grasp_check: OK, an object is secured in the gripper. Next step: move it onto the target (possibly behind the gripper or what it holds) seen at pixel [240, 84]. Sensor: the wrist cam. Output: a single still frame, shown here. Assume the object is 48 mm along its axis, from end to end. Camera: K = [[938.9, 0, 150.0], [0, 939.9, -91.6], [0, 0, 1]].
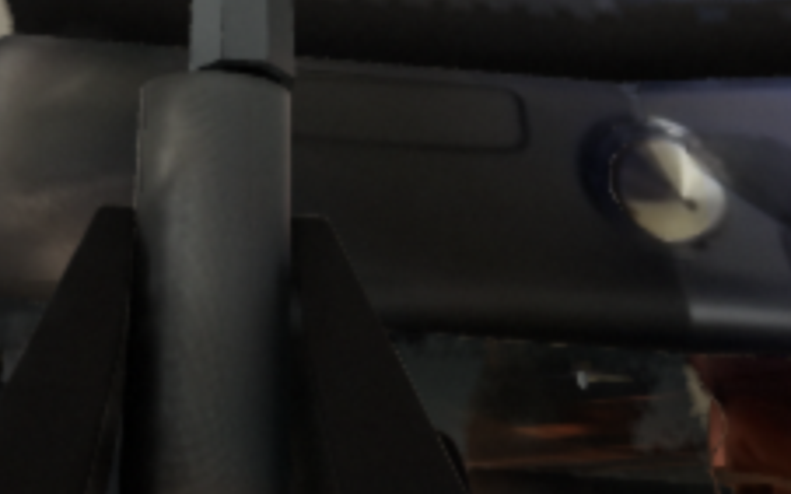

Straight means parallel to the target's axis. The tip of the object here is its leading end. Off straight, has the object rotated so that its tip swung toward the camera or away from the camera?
Toward the camera
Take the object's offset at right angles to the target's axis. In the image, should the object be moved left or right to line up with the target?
Right
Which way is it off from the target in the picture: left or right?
Left
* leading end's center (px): [214, 94]
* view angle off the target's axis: 63°
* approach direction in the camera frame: [0.06, -0.79, 0.61]
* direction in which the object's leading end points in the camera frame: [0.06, -0.88, 0.47]
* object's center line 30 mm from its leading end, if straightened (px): [207, 380]
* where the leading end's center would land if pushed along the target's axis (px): [215, 81]
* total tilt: 9°
